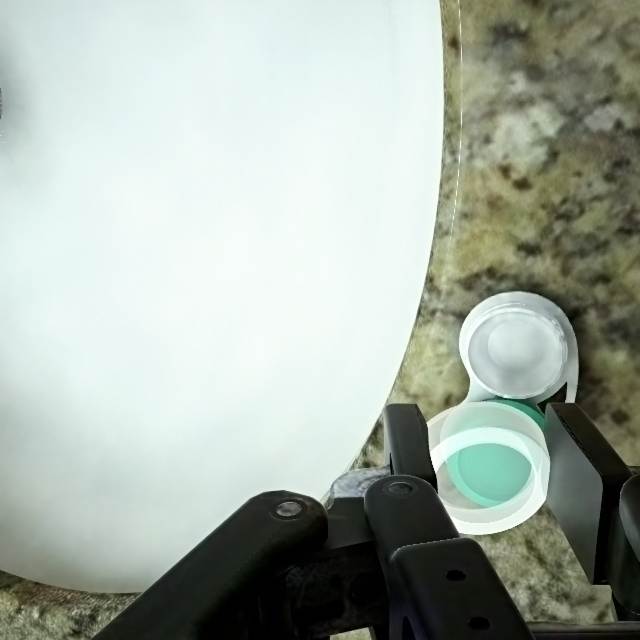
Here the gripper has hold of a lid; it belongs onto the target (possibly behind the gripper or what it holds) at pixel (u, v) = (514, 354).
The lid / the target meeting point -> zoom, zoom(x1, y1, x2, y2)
zoom(290, 240, 640, 590)
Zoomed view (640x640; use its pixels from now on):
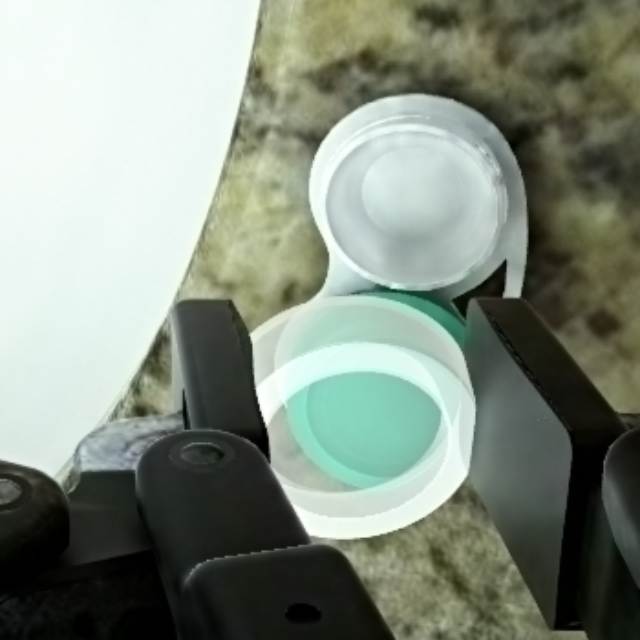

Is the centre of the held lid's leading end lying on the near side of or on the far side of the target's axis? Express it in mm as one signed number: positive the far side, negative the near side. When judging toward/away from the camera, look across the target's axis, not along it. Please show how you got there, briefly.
Leading end at (341, 400), target at (410, 209)
Gap along the axis ≈ 42.3 mm
Pushed straight on, it lands at (372, 260)
Its miss has a component of 57.1 px to the far side
Scale that way ≈ 6.07 px/mm
Offset = 57.1 / 6.07 = 9.4 mm
Answer: 9.4

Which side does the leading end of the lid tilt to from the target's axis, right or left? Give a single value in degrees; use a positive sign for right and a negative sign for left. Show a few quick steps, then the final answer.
Leading end at (341, 400)
10 mm back along its center line: (356, 453)
If it were straight, that would be at (332, 443)
The difference has a component of 25.1 px right
At about 8.68 px/mm, that's 25.1 / 8.68 = 2.9 mm
Its back end leans asin(2.9 / 10) = 17° that way, so its leading end points left
Answer: -17

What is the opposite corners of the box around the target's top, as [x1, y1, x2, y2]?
[318, 124, 505, 291]

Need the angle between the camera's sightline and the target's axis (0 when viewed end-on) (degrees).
23°

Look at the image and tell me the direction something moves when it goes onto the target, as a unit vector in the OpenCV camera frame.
[0.29, -0.34, 0.89]

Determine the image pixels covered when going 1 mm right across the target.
6.9

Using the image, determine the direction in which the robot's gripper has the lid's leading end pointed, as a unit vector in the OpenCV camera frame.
[0.01, -0.46, 0.89]

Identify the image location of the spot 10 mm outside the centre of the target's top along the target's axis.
(405, 236)
